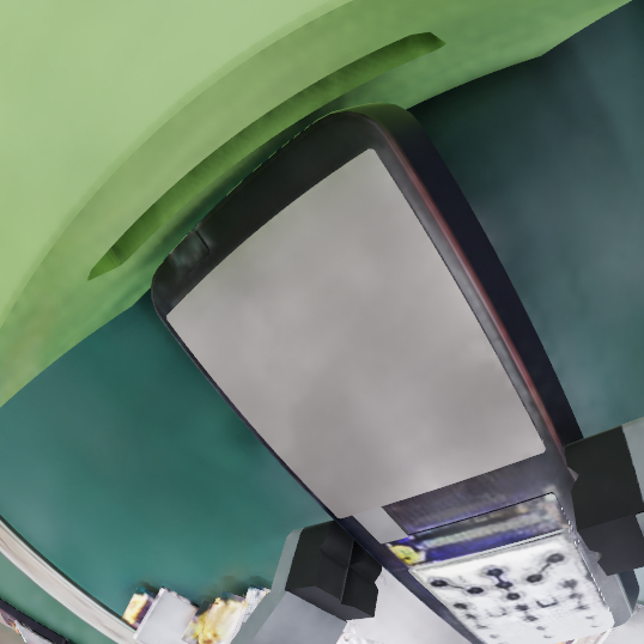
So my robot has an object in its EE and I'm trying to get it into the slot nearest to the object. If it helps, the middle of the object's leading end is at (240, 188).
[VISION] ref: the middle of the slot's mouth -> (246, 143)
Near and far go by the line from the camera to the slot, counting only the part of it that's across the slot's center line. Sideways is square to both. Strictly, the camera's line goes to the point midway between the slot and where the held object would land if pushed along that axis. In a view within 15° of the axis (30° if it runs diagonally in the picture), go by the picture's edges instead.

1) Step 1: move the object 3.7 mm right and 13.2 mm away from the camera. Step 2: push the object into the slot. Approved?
No. That move goes the wrong way. Tilt the object's tail end 4° away from the camera, pivoting on its leading end. Turn it 14° clockwise, as seen from its tail end. Shift the object 3.7 mm right and 13.2 mm towards the camera. Then push it straight in.
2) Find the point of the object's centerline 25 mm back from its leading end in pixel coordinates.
(333, 322)
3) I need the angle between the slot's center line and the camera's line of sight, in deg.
75
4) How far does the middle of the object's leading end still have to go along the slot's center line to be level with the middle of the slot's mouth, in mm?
2.2 mm
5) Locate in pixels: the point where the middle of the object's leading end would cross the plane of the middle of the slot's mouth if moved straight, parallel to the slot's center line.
(233, 177)
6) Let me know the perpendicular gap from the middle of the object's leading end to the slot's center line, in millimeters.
13.7
